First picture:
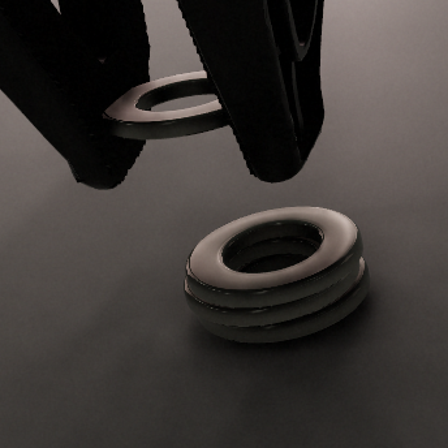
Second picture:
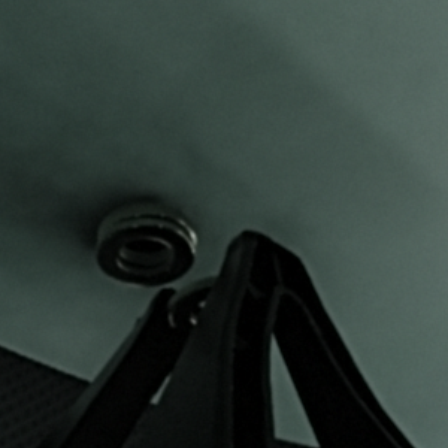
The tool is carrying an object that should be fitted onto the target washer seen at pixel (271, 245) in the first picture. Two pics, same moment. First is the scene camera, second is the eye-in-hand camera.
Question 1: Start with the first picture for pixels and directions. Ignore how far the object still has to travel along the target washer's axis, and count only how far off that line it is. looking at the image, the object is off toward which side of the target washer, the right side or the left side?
the left side
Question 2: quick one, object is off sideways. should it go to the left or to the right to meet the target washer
to the right
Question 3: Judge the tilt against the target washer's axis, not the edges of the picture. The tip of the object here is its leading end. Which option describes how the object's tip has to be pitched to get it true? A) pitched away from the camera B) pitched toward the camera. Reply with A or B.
A
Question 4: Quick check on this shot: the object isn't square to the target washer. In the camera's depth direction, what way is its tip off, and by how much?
Toward the camera, 3°
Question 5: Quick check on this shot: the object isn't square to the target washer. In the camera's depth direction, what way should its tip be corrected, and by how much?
Away from the camera, 3°
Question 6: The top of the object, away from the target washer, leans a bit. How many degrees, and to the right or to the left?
3° to the right
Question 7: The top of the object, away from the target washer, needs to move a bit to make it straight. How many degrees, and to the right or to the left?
3° to the left
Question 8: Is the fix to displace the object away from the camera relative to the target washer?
No
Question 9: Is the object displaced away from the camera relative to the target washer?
Yes
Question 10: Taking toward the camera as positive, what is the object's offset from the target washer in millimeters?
-12.1 mm
